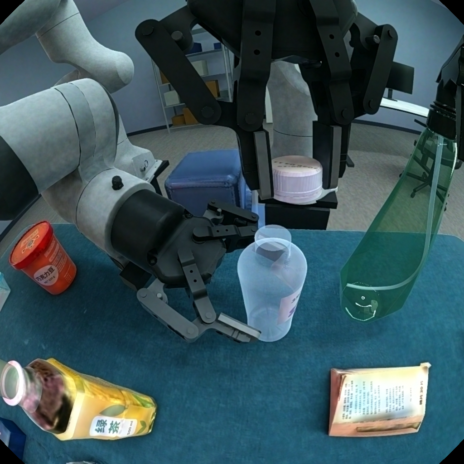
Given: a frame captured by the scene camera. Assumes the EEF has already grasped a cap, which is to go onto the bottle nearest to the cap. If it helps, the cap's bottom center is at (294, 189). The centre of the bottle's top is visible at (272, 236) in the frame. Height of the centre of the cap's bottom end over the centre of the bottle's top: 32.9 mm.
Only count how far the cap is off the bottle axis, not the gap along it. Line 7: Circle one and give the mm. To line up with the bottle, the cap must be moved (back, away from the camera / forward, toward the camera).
Forward, toward the camera, 8.1 mm

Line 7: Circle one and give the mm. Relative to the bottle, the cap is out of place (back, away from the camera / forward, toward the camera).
Back, away from the camera, 8.1 mm

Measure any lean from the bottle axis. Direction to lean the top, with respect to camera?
Toward the camera.

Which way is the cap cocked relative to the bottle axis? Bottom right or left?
right

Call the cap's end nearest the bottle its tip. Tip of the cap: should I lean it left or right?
Left.
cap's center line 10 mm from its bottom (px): (294, 174)
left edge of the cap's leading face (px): (267, 189)
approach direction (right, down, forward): [0.12, 0.72, 0.68]
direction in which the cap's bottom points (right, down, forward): [0.14, 0.80, 0.59]
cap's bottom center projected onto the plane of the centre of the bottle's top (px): (291, 229)
